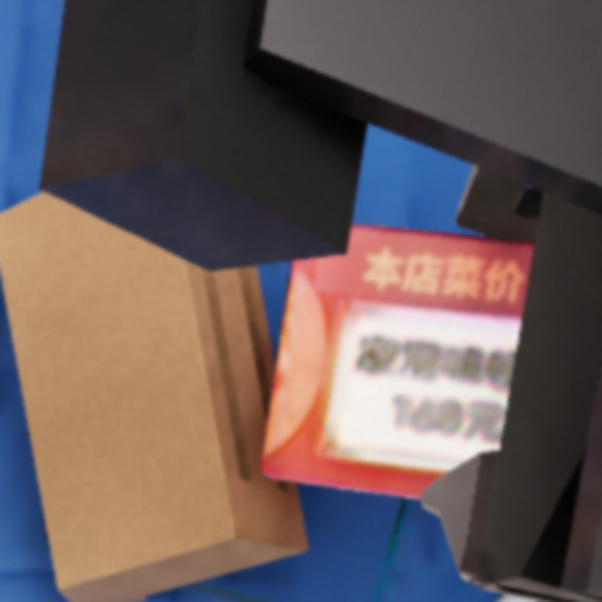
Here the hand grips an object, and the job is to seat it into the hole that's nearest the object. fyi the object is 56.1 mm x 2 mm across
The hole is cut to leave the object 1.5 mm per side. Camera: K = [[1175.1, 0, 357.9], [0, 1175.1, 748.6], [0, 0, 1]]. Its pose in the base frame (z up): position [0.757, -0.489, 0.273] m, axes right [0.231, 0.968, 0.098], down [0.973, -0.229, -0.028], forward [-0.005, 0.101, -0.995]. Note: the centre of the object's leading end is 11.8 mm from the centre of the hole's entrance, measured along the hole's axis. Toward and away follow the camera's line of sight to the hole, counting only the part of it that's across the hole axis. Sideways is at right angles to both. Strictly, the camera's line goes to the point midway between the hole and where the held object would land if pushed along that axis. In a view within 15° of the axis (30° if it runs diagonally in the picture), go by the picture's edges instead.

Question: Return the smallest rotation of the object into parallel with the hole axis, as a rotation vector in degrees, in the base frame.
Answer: [14, -11, 17]
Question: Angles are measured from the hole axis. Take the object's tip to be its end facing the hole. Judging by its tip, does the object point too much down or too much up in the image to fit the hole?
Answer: up
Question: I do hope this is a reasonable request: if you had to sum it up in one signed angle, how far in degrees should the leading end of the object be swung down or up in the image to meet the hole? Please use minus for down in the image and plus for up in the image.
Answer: -24°
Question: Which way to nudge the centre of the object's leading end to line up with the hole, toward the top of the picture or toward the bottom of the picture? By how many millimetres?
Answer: 3.7 mm up
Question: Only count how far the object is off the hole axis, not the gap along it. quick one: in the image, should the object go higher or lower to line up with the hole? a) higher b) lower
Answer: a
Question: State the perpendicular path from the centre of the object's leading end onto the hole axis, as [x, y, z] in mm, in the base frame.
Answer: [-2.5, -1.8, 3.2]
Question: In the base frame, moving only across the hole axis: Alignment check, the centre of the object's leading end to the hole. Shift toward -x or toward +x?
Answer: -x
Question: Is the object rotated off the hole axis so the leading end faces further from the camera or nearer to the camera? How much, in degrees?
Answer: 6 degrees nearer
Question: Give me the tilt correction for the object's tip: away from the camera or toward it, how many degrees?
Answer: Away from the camera, 6°
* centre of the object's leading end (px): [278, 349]
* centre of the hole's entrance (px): [223, 351]
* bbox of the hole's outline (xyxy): [193, 218, 252, 482]
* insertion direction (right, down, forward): [-0.88, 0.17, 0.44]
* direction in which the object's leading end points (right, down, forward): [-0.97, -0.17, 0.18]
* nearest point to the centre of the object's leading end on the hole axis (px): [267, 334]
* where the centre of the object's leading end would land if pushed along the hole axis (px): [233, 366]
